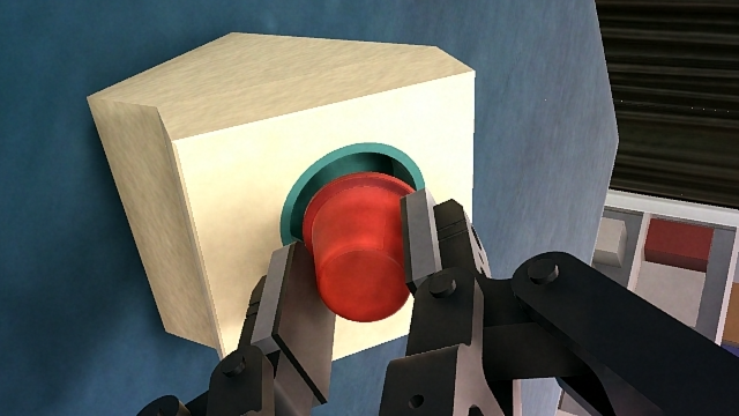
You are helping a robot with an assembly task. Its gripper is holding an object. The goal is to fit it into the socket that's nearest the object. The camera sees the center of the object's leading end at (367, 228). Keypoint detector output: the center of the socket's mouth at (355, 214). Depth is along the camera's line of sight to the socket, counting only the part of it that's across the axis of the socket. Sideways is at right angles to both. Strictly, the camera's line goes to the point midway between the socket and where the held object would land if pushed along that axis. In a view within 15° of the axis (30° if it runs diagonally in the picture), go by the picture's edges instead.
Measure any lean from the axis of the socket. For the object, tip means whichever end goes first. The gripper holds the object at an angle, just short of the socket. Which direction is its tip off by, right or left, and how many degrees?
Right, 20 degrees
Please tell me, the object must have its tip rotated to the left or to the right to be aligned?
To the left.
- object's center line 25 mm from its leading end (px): (364, 284)
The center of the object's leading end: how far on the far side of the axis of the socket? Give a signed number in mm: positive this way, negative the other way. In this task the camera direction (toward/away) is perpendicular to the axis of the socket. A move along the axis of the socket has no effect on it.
-1
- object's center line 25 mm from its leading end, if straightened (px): (408, 281)
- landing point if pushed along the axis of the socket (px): (355, 213)
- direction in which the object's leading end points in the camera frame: [0.02, -0.50, 0.87]
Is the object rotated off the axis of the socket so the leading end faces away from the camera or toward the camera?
away
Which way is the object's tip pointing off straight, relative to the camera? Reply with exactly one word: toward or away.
away
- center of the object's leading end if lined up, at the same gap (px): (367, 230)
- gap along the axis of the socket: 8 mm
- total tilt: 25°
